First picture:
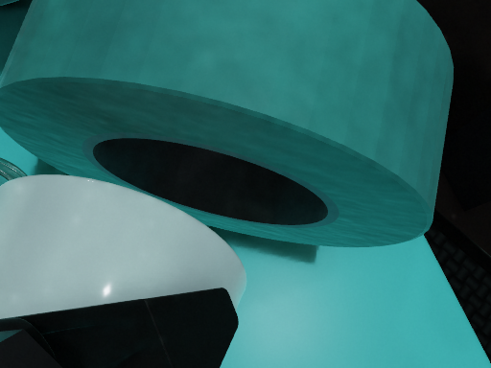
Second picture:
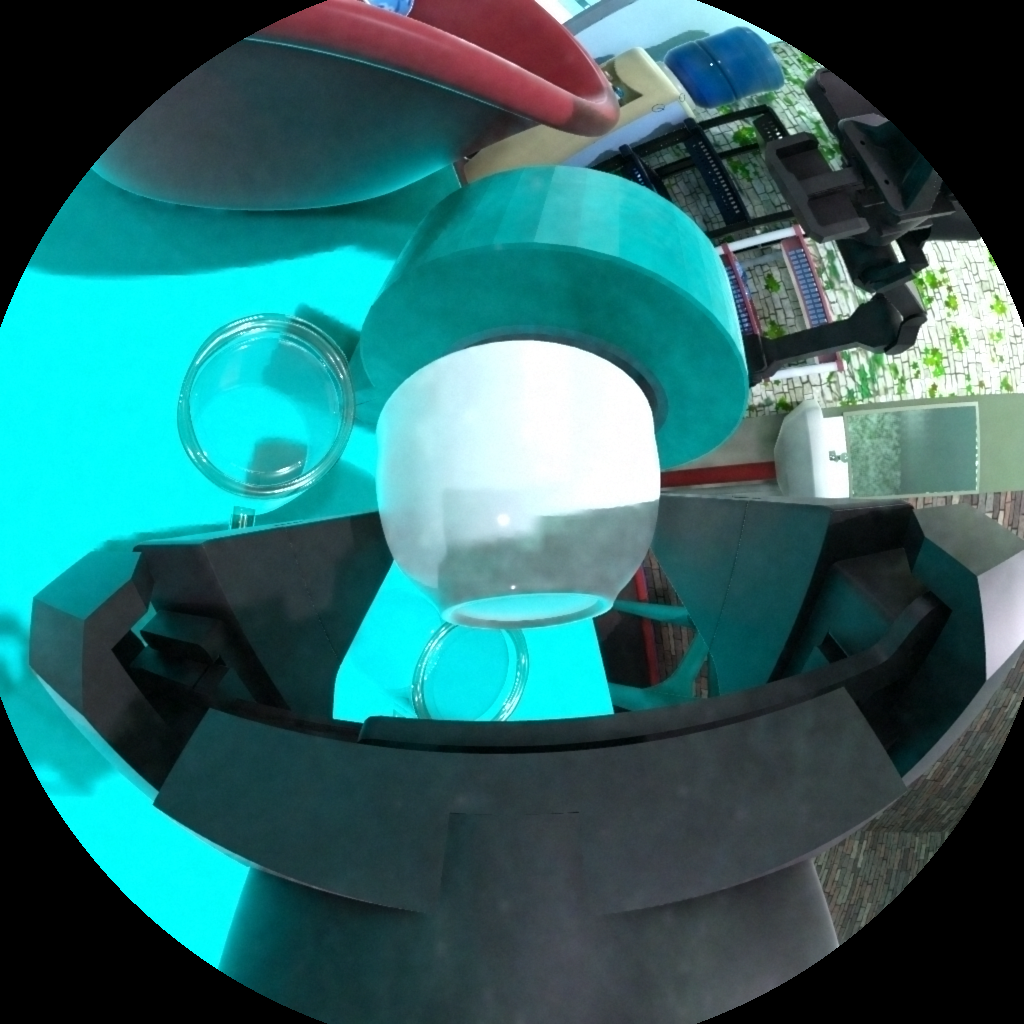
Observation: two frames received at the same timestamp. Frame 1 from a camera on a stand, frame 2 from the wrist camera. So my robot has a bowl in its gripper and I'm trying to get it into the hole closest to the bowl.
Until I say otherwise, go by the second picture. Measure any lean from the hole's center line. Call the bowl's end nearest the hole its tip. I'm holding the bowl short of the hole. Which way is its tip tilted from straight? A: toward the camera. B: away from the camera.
B
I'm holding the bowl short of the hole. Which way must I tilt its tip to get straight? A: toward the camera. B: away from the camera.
A
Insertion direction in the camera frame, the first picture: [0.24, -0.93, 0.27]
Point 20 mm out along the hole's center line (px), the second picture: (540, 452)
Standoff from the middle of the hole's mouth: 31 mm
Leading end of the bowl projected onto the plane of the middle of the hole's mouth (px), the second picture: (532, 368)
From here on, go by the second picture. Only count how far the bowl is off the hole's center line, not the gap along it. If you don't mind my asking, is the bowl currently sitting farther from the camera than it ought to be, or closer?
closer
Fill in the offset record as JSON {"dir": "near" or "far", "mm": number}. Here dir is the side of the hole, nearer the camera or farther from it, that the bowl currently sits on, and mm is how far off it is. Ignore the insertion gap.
{"dir": "near", "mm": 23}
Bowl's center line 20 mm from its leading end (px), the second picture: (519, 509)
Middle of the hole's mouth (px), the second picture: (548, 405)
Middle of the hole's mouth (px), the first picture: (210, 188)
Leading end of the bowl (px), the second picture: (515, 450)
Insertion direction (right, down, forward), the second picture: [0.18, -0.96, 0.23]
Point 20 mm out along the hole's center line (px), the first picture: (195, 242)
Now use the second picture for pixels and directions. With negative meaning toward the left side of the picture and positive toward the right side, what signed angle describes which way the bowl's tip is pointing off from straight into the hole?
-13°
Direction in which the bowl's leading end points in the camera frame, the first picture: [0.20, -0.80, 0.57]
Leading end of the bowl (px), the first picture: (120, 253)
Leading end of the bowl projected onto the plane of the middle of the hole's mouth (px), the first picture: (148, 163)
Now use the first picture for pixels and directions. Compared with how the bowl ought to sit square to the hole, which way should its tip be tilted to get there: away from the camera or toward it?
Toward it
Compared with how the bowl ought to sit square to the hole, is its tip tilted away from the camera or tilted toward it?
Away from the camera
